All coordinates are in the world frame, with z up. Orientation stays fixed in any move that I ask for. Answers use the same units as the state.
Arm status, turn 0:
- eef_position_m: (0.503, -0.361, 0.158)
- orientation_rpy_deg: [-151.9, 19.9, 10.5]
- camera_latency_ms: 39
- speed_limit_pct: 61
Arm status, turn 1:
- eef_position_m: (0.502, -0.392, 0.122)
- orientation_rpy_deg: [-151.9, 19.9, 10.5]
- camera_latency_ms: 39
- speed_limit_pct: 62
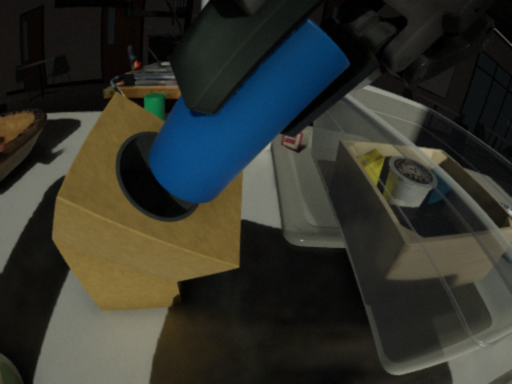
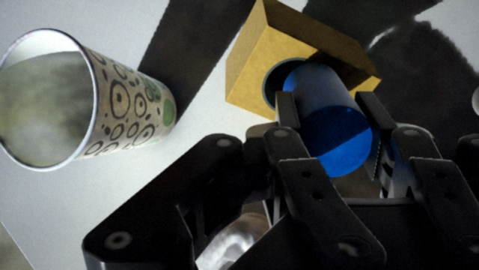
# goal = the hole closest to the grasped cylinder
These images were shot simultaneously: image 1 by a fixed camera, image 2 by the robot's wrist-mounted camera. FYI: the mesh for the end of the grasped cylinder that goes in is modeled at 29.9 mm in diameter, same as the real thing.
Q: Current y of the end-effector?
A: -0.392 m
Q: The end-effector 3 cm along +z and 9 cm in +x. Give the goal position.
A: (0.592, -0.392, 0.152)
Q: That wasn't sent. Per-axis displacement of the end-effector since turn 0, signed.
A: (-0.001, -0.031, -0.036)
